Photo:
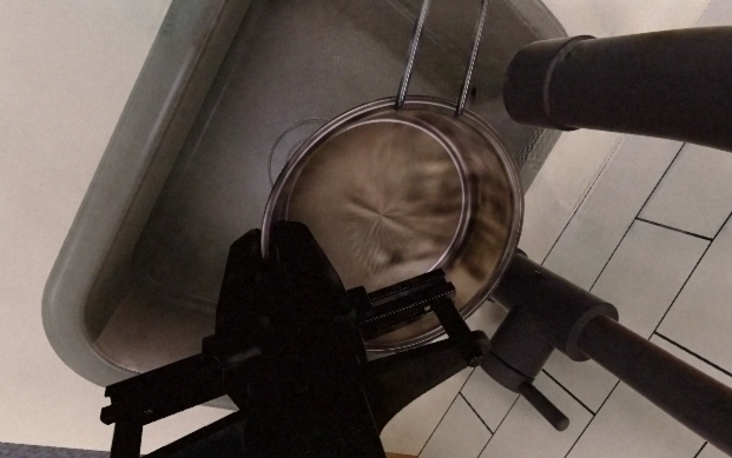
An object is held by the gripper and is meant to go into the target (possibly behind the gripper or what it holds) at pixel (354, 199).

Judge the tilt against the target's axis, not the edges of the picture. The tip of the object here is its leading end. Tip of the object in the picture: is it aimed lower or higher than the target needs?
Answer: higher
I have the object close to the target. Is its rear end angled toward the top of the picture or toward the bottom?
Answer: Bottom
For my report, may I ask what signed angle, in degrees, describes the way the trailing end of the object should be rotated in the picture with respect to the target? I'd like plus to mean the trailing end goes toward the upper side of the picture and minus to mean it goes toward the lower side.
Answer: +2°
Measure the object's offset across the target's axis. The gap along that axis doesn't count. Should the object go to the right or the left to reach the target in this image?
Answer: The left
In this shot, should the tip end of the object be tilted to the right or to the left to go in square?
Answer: It should be tilted to the left.
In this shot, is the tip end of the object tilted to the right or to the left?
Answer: It's tilted to the right.
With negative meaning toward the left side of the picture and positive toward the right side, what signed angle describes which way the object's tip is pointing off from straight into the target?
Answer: +4°
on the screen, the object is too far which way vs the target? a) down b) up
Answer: a
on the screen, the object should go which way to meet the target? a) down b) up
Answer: b
